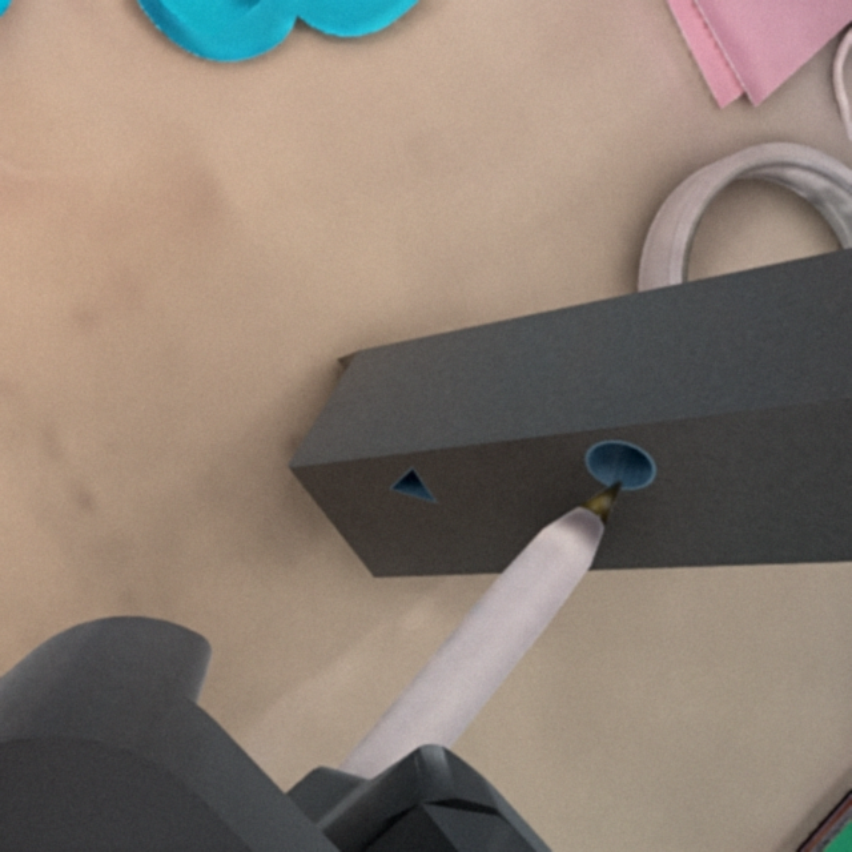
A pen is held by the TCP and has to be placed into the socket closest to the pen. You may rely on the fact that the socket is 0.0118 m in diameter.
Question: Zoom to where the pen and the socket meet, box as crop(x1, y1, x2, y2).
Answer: crop(400, 350, 780, 730)
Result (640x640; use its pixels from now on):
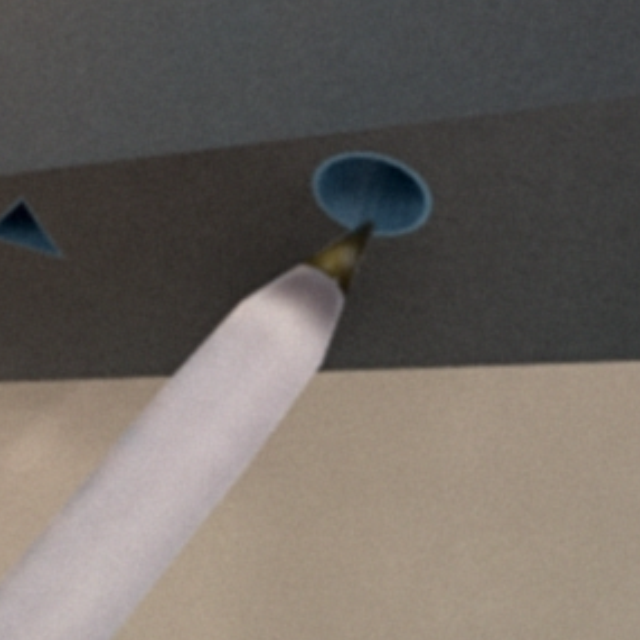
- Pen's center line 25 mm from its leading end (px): [231, 393]

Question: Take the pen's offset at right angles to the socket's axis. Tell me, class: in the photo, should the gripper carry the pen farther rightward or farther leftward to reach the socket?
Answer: It should carry it farther leftward.
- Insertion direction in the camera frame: [0.35, -0.69, 0.64]
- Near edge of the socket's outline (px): [382, 159]
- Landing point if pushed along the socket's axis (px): [386, 171]

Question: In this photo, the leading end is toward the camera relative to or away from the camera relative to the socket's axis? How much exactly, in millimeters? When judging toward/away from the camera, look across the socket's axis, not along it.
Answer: 4 mm toward

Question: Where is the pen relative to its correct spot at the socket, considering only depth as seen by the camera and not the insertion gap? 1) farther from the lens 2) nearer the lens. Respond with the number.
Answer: 2
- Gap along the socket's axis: 8 mm
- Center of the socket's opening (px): [371, 194]

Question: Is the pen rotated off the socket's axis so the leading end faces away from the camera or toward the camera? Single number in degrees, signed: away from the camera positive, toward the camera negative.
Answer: -6

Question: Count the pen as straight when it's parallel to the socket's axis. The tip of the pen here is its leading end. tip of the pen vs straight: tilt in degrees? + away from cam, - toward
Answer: -6°
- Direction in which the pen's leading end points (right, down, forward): [0.63, -0.63, 0.46]

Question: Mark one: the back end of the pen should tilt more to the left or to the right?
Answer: right

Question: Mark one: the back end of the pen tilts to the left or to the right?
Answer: left
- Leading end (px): [370, 223]
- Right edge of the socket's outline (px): [424, 211]
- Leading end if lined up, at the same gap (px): [355, 245]
